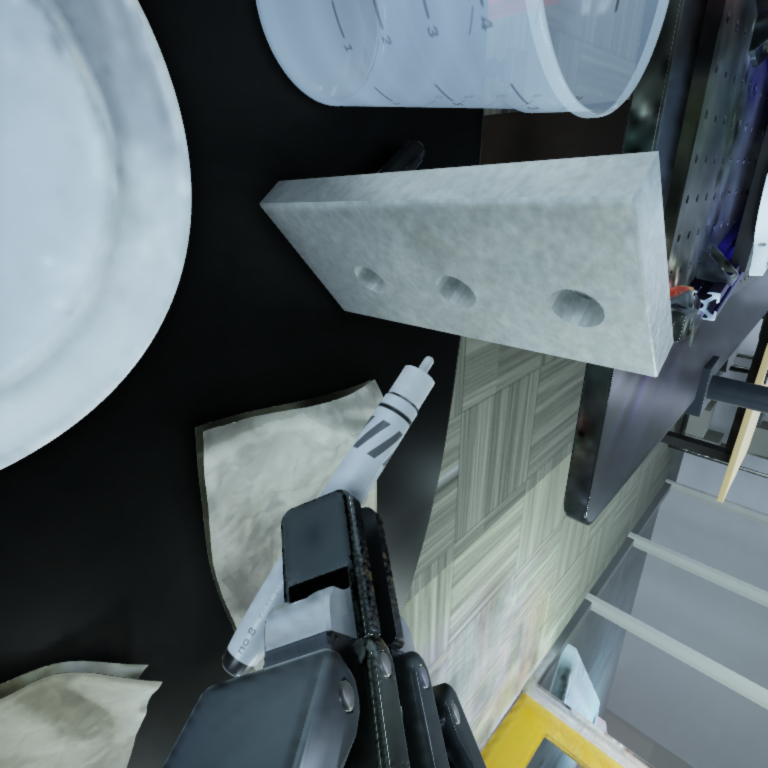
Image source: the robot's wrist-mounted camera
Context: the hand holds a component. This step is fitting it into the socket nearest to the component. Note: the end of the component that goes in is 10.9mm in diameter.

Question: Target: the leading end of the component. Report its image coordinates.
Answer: [431, 357]
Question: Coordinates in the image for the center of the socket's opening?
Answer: [455, 292]
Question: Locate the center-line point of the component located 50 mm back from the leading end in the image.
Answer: [346, 491]
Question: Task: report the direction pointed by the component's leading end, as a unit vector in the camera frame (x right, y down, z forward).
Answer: [0.53, -0.80, 0.27]
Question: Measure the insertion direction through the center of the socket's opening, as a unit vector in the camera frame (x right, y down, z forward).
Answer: [0.53, -0.80, 0.27]
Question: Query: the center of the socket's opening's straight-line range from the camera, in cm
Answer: 16.8 cm
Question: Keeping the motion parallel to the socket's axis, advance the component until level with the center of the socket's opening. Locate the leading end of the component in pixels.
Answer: [470, 297]
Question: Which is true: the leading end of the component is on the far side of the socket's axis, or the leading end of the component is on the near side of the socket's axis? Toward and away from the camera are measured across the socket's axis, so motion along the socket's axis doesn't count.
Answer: near side
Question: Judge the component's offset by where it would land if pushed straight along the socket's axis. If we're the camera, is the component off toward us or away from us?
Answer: toward us
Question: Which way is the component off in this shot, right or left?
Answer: It's off to the right.
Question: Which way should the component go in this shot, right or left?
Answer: It should go left.
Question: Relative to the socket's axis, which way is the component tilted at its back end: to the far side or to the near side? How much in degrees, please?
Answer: far side, 0.1°
